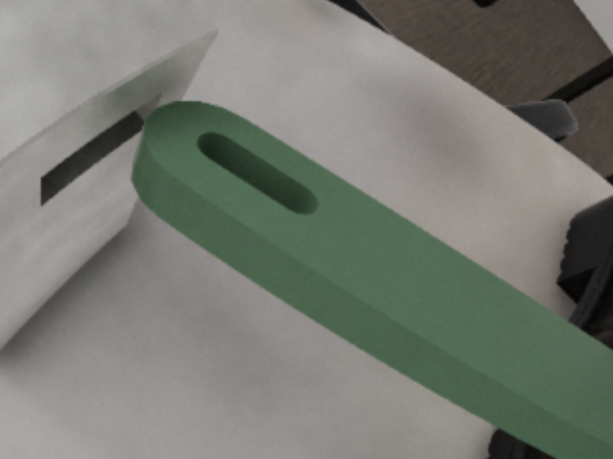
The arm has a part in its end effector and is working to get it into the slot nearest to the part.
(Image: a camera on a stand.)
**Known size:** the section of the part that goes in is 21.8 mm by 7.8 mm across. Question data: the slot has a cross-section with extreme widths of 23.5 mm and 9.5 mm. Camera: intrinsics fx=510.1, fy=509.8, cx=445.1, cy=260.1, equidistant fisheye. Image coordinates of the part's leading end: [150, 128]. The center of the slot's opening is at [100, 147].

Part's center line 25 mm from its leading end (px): [288, 217]
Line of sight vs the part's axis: 69°
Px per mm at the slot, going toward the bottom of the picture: 6.8
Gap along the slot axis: 4 mm
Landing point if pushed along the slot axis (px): [135, 112]

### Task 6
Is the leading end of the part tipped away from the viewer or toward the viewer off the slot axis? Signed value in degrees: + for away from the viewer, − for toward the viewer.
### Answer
6

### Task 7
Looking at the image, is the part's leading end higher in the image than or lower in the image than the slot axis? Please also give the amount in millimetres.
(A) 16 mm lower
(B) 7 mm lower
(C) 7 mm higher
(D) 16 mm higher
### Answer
C

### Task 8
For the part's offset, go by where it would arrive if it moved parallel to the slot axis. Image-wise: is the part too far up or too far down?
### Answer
Too far up

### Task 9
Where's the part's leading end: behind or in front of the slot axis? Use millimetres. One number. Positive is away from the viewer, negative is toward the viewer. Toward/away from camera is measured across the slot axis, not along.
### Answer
0

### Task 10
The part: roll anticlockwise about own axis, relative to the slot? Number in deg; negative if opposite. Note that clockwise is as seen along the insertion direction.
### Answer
-17

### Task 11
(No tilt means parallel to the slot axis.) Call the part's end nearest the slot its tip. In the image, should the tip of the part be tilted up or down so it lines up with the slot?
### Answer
up

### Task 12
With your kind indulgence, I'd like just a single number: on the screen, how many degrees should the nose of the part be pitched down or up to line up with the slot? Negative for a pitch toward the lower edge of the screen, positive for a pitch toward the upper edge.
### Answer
+13°
